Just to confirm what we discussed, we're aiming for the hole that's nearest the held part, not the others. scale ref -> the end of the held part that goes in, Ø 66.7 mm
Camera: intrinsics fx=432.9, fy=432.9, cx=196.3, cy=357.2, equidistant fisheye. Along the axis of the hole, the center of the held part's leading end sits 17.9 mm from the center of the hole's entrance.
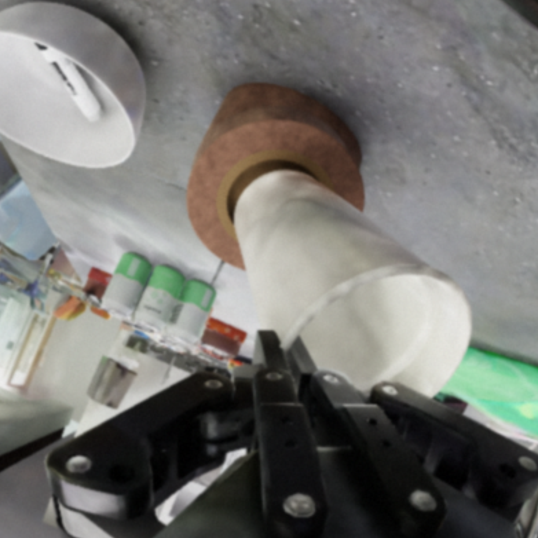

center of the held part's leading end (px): [281, 215]
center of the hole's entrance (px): [276, 205]
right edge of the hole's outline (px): [325, 198]
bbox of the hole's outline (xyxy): [227, 159, 325, 245]
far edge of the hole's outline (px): [283, 245]
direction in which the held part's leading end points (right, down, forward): [-0.12, -0.66, 0.74]
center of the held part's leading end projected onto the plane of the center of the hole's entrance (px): [279, 202]
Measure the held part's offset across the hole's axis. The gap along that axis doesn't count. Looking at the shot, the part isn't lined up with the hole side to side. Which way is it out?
Right
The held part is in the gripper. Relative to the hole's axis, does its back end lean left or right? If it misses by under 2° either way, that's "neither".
right
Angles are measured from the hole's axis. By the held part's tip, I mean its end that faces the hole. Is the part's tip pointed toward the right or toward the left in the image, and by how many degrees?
Toward the left, 12°
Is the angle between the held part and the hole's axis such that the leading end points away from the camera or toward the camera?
away
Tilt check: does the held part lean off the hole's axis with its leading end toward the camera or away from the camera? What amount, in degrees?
away, 4°
